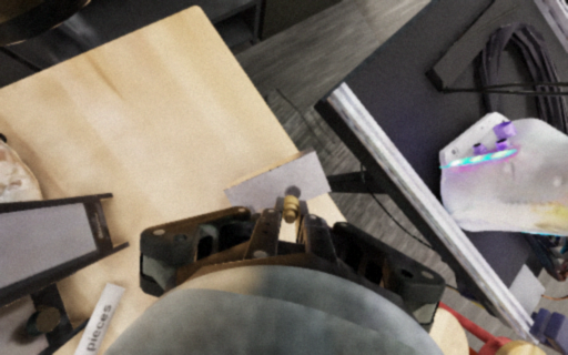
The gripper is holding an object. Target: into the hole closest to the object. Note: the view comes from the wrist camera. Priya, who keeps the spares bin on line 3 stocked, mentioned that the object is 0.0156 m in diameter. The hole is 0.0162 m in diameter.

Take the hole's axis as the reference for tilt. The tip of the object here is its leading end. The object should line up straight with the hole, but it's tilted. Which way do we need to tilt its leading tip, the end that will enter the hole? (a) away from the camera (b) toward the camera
a
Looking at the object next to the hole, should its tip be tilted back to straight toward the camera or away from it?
Its tip should be tilted back away from the camera.
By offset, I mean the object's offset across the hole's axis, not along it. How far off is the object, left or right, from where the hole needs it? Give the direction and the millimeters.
2.5 mm left
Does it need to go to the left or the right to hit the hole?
right
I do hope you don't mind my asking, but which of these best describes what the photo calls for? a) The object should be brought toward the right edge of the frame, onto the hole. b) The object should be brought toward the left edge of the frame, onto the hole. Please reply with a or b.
a
